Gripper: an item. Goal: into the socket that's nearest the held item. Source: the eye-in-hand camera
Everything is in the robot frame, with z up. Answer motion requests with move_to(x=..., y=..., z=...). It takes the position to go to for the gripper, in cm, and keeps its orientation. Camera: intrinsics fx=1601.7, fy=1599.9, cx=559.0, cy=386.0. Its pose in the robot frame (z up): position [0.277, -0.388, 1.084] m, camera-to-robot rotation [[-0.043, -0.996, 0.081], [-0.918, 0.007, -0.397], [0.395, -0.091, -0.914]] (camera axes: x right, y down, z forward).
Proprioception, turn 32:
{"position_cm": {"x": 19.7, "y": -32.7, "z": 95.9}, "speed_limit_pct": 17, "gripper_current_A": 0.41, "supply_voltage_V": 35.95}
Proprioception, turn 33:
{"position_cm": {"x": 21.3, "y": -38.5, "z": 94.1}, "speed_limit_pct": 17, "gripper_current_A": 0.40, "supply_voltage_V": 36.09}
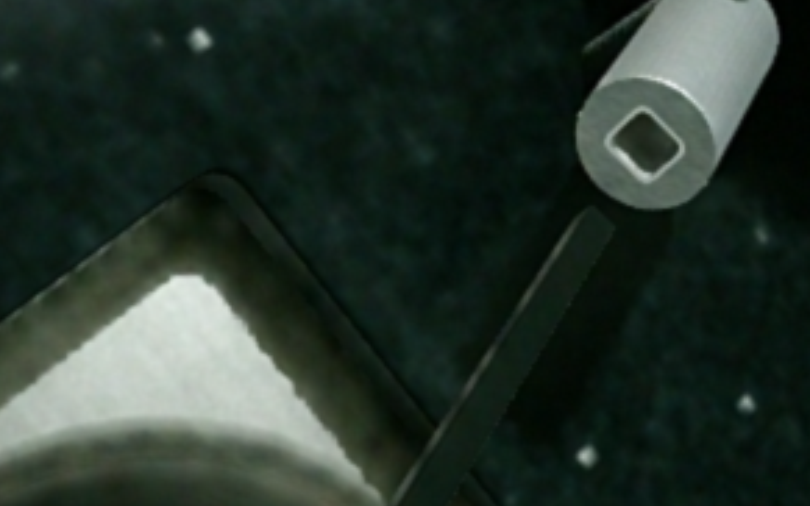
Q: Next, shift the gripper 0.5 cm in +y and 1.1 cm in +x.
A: move_to(x=22.4, y=-38.0, z=94.1)

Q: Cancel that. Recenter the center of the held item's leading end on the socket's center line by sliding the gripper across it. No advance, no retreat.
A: move_to(x=21.5, y=-38.6, z=94.4)

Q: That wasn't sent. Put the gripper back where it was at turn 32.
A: move_to(x=19.7, y=-32.7, z=95.9)
